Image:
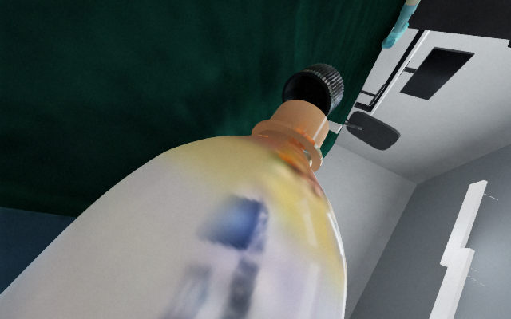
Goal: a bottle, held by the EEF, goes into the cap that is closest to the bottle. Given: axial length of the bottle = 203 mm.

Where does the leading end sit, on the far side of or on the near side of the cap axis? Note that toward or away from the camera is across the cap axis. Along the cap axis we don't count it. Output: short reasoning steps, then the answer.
Leading end at (300, 123), cap at (304, 101)
Gap along the axis ≈ 19.7 mm
Pushed straight in, it lands at (321, 105)
Its miss has a component of 11.6 px to the near side
Scale that way ≈ 1.71 px/mm
Offset = 11.6 / 1.71 = 6.8 mm
Answer: Near side
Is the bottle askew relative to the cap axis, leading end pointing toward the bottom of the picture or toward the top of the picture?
Up
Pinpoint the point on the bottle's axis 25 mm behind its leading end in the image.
(273, 165)
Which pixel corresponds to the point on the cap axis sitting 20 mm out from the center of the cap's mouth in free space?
(282, 118)
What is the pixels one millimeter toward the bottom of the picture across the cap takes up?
1.8
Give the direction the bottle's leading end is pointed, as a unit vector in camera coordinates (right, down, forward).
[0.54, -0.76, 0.37]
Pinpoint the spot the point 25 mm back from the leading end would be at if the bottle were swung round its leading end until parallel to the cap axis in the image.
(264, 154)
